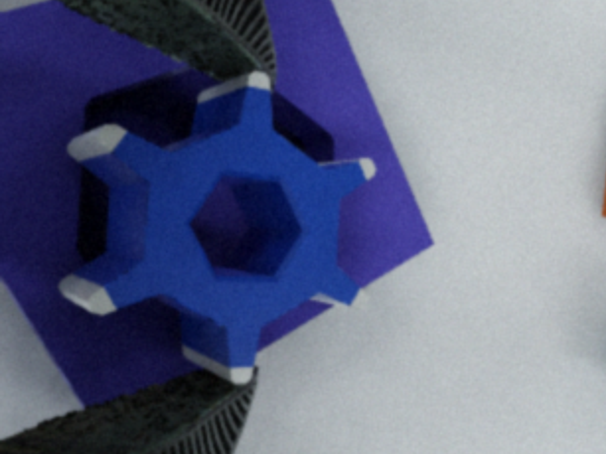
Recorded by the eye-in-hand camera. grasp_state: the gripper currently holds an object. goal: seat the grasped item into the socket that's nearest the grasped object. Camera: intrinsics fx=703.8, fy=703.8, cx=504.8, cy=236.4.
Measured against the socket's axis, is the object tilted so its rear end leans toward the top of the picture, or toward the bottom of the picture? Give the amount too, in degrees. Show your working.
Leading end at [200, 224]
30 mm back along its center line: [240, 226]
If it were straight, that would be at [236, 225]
The difference has a component of 1.3 px toward the bottom of the picture
At about 4.25 px/mm, that's 1.3 / 4.25 = 0.3 mm
Its rear end leans asin(0.3 / 30) = 1° that way, so its leading end points toward the top of the picture
So: 1 degree down

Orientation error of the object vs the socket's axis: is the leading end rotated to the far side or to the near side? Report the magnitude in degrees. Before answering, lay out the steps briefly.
If it were straight, the object would be seen about 15° from end-on
It's seen about 17° from end-on
Its rear end leans 17 - 15 = 2° to the far side, so its leading end points to the near side
So: 2 degrees to the near side

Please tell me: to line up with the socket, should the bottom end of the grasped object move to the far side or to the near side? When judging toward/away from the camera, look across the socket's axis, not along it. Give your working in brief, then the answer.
Leading end at [200, 224], socket at [219, 190]
Gap along the axis ≈ 2.3 mm
Pushed straight in, it lands at [197, 224]
Its miss has a component of 24.0 px to the near side
Scale that way ≈ 3.81 px/mm
Offset = 24.0 / 3.81 = 6.3 mm
So: far side

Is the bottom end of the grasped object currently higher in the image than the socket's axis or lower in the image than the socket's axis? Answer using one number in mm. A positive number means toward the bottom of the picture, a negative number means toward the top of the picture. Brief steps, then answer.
Leading end at [200, 224], socket at [219, 190]
Gap along the axis ≈ 2.3 mm
Pushed straight in, it lands at [197, 224]
Its miss has a component of 33.8 px toward the bottom of the picture
Scale that way ≈ 3.67 px/mm
Offset = 33.8 / 3.67 = 9.2 mm
So: 9.2

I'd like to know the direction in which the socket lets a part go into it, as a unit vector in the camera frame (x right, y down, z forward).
[-0.63, -0.02, 0.78]

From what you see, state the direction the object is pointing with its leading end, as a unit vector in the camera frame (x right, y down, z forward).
[-0.65, -0.03, 0.76]

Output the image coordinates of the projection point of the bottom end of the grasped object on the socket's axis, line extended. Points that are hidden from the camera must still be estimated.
[222, 189]
